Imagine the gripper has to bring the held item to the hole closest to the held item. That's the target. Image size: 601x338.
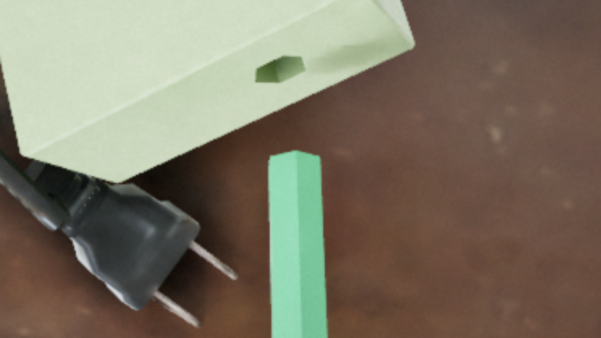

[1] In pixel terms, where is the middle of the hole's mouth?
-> (281, 69)
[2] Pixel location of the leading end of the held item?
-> (293, 161)
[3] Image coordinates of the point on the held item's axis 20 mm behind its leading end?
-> (298, 300)
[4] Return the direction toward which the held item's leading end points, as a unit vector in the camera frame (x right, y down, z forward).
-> [-0.01, -0.96, 0.30]
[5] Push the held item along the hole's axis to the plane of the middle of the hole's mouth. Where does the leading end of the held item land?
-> (268, 73)
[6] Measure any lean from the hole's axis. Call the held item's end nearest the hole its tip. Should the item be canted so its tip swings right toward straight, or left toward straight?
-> Left
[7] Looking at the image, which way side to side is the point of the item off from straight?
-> Right
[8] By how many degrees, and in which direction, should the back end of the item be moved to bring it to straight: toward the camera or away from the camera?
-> 7°, away from the camera
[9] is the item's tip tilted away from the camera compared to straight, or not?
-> yes
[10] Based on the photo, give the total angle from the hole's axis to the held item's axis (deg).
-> 15°
